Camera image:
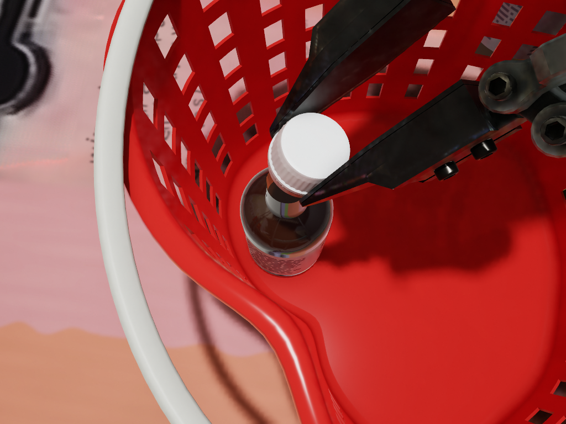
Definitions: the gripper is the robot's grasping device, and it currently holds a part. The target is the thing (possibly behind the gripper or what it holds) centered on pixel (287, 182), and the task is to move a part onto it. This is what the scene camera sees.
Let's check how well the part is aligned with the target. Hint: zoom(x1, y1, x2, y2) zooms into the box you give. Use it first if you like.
zoom(240, 100, 370, 230)
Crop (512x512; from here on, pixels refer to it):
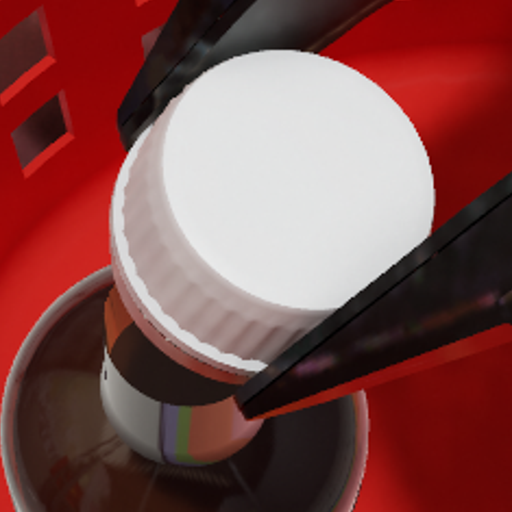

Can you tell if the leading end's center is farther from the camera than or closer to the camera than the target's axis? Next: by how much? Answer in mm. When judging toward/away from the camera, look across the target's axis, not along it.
1.4 mm farther

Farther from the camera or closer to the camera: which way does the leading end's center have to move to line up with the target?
closer

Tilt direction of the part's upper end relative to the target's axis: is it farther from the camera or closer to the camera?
farther

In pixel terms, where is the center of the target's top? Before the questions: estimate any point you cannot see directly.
(188, 324)

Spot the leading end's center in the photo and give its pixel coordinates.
(241, 259)

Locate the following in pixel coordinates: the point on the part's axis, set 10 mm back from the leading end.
(279, 206)

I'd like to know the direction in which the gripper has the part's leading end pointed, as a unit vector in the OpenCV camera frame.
[-0.24, 0.30, 0.92]

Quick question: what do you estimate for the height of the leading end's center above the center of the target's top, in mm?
11.7

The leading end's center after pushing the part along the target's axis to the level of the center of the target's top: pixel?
(235, 312)

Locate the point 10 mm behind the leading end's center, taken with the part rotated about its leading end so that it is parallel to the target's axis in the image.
(247, 207)
